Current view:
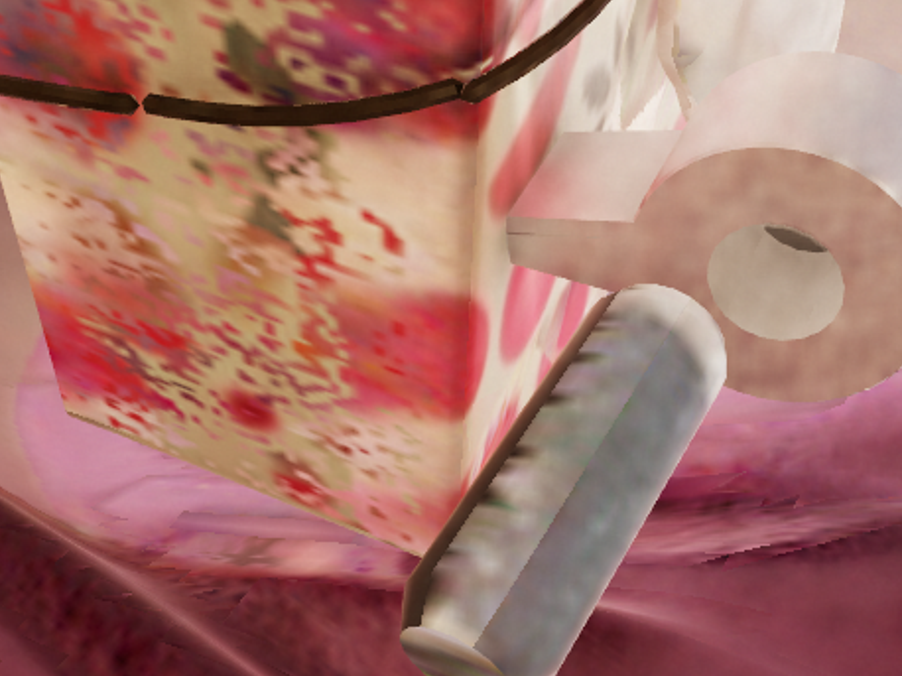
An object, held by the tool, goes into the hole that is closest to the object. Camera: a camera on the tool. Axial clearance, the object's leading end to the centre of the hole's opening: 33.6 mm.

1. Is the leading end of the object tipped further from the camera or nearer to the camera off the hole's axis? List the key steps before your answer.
Leading end at (669, 327)
50 mm back along its center line: (510, 591)
If it were straight, that would be at (545, 573)
The difference has a component of 36.3 px further from the camera
At about 4.75 px/mm, that's 36.3 / 4.75 = 7.6 mm
Its back end leans asin(7.6 / 50) = 9° that way, so its leading end points nearer to the camera
Answer: Nearer

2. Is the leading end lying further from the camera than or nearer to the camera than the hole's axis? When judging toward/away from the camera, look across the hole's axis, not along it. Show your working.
Leading end at (669, 327), hole at (774, 283)
Gap along the axis ≈ 33.6 mm
Pushed straight in, it lands at (732, 200)
Its miss has a component of 60.2 px nearer to the camera
Scale that way ≈ 5.09 px/mm
Offset = 60.2 / 5.09 = 11.8 mm
Answer: Nearer

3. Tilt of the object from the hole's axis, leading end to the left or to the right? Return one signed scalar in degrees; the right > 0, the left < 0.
4
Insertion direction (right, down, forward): [0.41, -0.68, 0.60]
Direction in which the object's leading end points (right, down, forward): [0.49, -0.74, 0.46]
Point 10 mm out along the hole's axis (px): (758, 319)
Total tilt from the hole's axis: 10 degrees
